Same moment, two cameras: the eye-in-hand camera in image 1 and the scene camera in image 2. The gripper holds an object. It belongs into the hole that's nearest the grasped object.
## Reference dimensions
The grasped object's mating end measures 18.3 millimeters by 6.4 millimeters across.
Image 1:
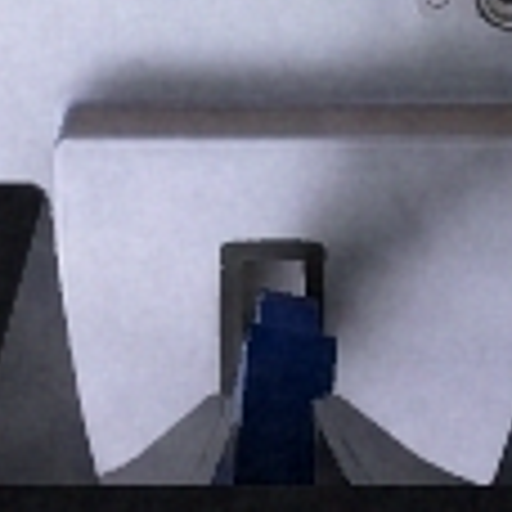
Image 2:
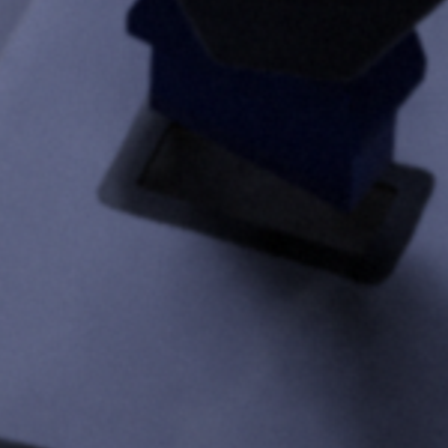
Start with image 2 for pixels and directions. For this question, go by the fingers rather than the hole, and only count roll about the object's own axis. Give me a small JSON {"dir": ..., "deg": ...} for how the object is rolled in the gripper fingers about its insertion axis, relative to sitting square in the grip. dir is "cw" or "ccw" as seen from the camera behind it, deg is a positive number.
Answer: {"dir": "cw", "deg": 10}

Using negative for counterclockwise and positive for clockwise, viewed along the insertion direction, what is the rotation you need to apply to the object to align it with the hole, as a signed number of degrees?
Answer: -10°

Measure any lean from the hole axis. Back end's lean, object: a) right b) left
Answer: a

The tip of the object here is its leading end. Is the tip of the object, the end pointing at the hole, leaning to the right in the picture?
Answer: No

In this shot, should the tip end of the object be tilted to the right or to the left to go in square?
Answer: It should be tilted to the right.
